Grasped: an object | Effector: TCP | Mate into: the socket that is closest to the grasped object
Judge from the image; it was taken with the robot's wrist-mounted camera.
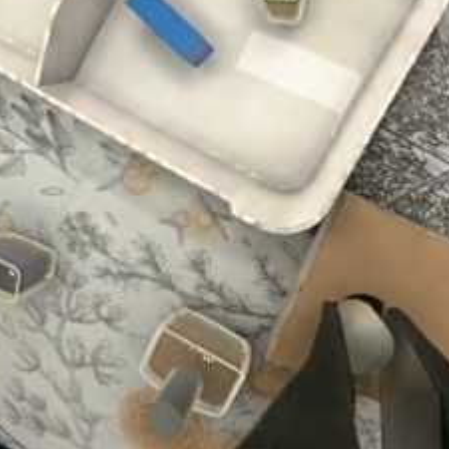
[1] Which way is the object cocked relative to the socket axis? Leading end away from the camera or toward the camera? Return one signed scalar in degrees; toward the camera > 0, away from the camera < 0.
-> -8.4

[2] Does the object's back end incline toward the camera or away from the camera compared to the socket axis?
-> Toward

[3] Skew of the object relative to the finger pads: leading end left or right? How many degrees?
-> 0.1 degrees right

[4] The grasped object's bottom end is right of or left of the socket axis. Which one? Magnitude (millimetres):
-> 2.1 mm left

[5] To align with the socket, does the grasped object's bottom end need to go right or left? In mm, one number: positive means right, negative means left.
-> +2.1

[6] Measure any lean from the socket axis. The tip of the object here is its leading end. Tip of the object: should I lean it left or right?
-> Right.

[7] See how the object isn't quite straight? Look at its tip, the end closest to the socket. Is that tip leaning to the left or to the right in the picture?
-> Left

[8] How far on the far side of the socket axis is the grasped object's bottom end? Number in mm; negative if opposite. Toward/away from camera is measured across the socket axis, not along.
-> -1.6
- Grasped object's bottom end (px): (352, 322)
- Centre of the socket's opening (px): (360, 324)
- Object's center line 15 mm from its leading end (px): (358, 334)
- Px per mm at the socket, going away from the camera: 2.9
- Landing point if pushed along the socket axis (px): (352, 321)
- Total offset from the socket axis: 2.7 mm
